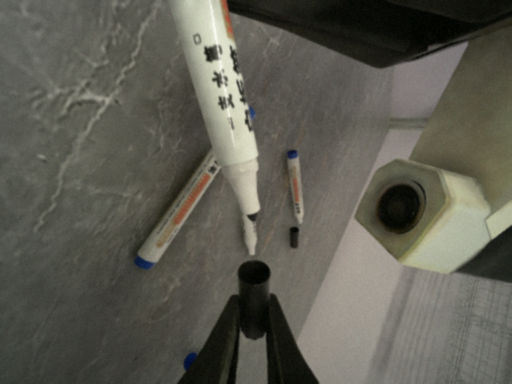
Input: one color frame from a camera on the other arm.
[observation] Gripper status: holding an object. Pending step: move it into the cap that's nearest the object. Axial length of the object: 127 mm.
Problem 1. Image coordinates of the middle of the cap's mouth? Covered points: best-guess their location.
[254, 271]
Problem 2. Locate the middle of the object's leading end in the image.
[253, 221]
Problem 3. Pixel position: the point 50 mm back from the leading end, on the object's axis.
[214, 66]
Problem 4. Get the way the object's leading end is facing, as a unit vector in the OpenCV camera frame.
[0.21, 0.91, 0.36]
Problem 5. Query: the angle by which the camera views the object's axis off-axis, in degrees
60 degrees
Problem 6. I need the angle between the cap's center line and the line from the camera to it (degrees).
45 degrees
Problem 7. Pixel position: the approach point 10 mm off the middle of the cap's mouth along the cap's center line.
[254, 252]
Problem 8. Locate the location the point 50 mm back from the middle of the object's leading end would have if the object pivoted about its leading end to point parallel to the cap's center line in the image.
[253, 62]
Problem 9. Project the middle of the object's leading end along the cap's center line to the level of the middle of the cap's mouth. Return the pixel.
[254, 271]
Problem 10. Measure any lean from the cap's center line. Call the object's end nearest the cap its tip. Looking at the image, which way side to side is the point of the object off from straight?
Right
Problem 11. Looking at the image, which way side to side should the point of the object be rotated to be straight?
Left
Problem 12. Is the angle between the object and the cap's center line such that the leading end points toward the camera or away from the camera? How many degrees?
0 degrees
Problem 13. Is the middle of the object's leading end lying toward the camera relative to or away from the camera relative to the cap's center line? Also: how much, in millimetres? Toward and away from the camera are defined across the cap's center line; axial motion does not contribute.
0.0 mm
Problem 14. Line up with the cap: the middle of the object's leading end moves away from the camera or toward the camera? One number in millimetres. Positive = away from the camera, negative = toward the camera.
0.0
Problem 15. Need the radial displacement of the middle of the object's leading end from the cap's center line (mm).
0.0 mm
